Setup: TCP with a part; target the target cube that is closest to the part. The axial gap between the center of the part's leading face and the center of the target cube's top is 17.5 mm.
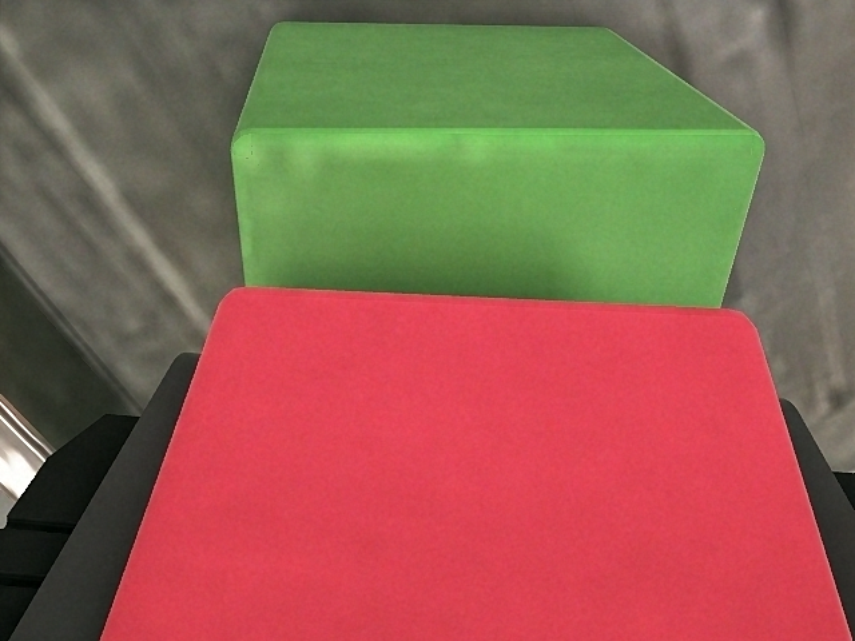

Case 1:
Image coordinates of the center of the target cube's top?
(489, 365)
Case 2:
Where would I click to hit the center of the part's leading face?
(473, 436)
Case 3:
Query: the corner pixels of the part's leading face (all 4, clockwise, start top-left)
(220, 273), (757, 298), (643, 547), (291, 525)
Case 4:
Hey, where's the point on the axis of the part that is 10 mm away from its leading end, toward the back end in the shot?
(469, 548)
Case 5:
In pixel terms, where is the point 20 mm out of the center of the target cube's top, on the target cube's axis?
(529, 501)
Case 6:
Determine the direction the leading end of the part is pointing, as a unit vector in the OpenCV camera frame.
[0.07, -0.73, 0.68]
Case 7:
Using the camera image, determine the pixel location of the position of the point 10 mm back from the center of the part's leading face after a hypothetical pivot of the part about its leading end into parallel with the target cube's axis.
(493, 528)
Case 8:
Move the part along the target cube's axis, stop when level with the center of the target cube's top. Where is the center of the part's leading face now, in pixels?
(447, 324)
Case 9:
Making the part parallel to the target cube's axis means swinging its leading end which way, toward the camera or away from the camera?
away
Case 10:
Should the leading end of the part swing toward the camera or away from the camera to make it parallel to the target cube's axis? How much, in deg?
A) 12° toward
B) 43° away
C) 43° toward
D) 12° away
D
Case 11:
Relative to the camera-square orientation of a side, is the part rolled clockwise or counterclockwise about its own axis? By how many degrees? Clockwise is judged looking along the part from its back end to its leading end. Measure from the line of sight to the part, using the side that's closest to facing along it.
1° clockwise
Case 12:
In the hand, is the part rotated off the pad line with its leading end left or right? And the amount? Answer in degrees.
0°
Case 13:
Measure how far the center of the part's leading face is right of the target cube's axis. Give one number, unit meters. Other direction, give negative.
-0.0032
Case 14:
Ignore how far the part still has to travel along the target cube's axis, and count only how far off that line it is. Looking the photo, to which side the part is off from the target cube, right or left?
Left
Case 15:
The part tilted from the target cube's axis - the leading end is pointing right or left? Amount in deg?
13° right
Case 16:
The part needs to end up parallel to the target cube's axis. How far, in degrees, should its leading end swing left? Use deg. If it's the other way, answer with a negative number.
13
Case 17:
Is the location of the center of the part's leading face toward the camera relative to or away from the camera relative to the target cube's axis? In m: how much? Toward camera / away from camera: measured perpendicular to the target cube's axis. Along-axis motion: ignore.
0.0064 m toward
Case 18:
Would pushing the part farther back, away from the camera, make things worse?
No
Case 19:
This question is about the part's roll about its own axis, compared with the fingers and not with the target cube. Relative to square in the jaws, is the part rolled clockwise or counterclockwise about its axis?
counterclockwise
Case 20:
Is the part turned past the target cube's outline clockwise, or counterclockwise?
counterclockwise
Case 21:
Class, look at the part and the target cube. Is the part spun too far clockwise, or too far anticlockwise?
anticlockwise
